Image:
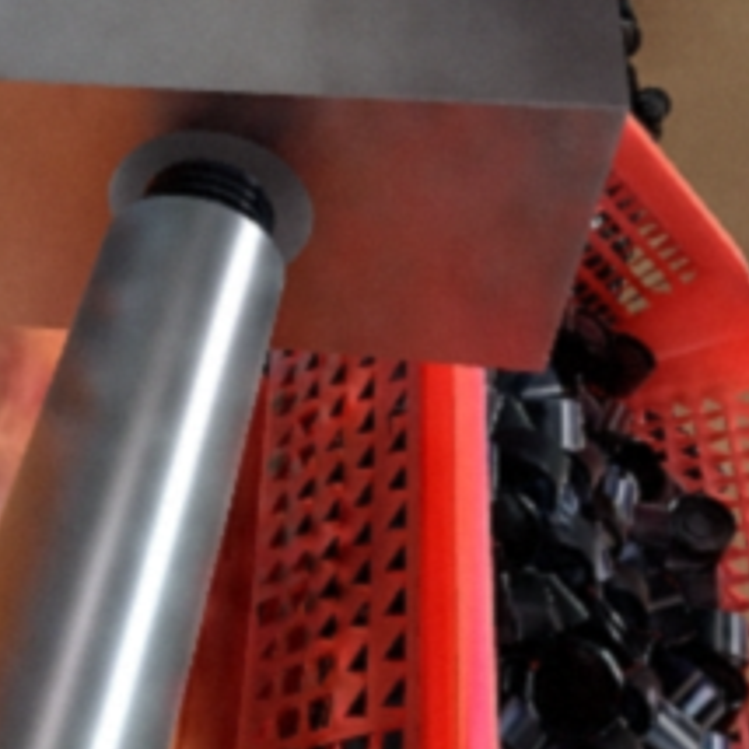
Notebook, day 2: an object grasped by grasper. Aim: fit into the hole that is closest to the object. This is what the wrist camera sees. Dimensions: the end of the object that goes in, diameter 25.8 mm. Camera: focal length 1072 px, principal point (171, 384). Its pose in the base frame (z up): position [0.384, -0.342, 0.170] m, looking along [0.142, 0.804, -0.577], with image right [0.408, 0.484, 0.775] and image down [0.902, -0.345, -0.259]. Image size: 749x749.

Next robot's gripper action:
Swing the object's tail end 3.5° right and 3.9° toward the camera, pivoting on its leading end. Move the object 5.1 mm away from the camera. Then slide it straight in.

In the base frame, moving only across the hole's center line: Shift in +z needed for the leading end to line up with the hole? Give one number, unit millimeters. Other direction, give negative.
-3.7

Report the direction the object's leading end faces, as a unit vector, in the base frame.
[-0.56, 0.83, 0.09]

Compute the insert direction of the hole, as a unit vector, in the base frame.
[-0.56, 0.83, 0.00]
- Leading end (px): (212, 201)
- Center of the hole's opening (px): (209, 212)
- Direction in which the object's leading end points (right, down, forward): [0.24, -0.81, 0.53]
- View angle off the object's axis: 48.0°
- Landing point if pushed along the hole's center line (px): (215, 188)
